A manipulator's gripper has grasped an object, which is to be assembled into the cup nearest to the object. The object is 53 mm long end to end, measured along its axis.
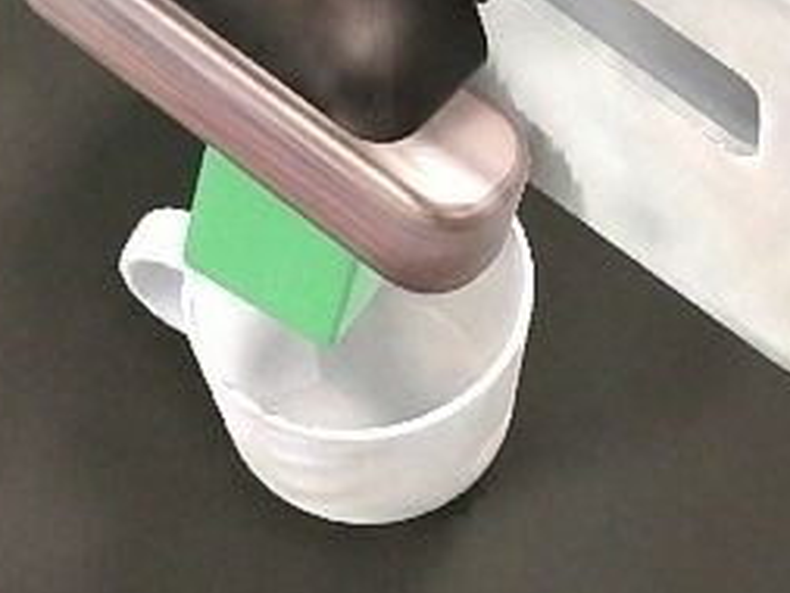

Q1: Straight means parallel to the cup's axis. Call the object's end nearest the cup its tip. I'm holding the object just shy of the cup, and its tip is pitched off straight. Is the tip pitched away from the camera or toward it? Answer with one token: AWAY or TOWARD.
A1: TOWARD

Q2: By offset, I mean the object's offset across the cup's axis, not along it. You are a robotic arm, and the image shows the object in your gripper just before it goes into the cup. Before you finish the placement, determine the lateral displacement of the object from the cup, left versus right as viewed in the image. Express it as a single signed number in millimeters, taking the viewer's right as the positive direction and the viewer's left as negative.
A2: -9 mm

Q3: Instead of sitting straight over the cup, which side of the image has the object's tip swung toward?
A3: Left
